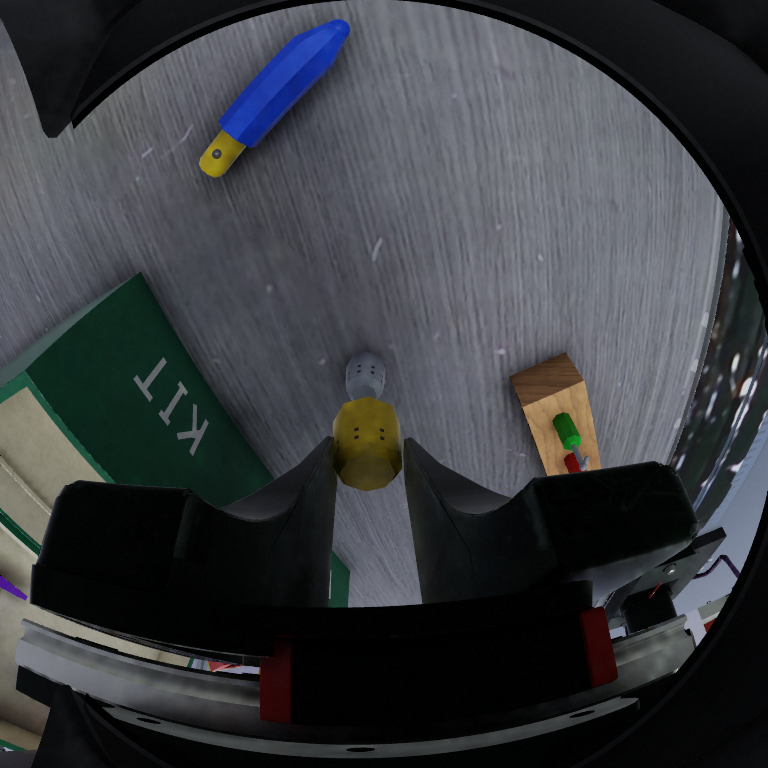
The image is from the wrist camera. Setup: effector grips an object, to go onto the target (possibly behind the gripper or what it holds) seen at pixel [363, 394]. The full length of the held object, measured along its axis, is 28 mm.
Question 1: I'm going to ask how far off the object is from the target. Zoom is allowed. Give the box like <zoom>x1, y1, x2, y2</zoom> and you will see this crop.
<zoom>290, 330, 440, 480</zoom>
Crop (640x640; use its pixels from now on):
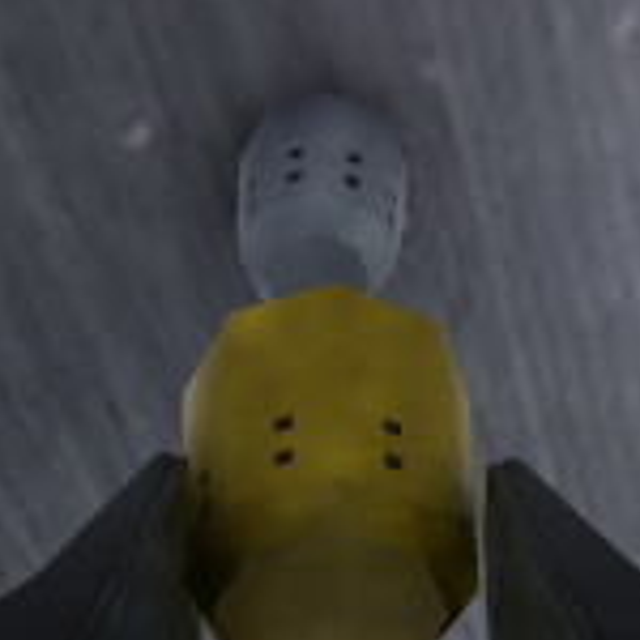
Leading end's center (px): [326, 396]
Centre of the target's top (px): [315, 276]
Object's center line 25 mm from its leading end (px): [331, 587]
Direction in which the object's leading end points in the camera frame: [-0.05, -0.56, 0.83]
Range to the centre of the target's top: 17.3 cm
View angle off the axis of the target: 38°
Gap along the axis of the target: 18.4 mm
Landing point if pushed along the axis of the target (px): [333, 278]
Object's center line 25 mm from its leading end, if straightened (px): [315, 594]
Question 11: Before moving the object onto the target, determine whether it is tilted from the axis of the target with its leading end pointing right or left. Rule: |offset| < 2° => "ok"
Left
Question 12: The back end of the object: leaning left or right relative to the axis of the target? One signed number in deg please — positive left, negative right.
-3
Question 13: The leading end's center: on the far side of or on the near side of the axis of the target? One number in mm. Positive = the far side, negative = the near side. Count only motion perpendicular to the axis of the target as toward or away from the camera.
0.0
